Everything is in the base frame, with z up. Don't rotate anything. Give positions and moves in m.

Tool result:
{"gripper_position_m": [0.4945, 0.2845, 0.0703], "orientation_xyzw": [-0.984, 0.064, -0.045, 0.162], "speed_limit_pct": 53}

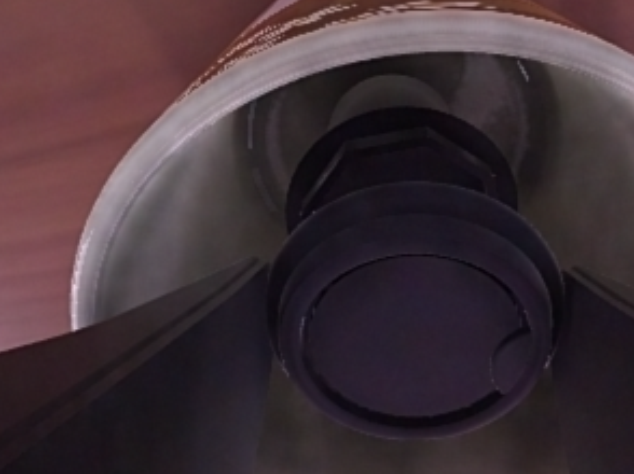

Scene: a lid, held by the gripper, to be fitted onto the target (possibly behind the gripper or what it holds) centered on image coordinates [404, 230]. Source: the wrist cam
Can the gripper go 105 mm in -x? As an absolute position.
[0.3895, 0.2845, 0.0703]

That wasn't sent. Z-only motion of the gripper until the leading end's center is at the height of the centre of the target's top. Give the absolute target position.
[0.4945, 0.2845, 0.0495]
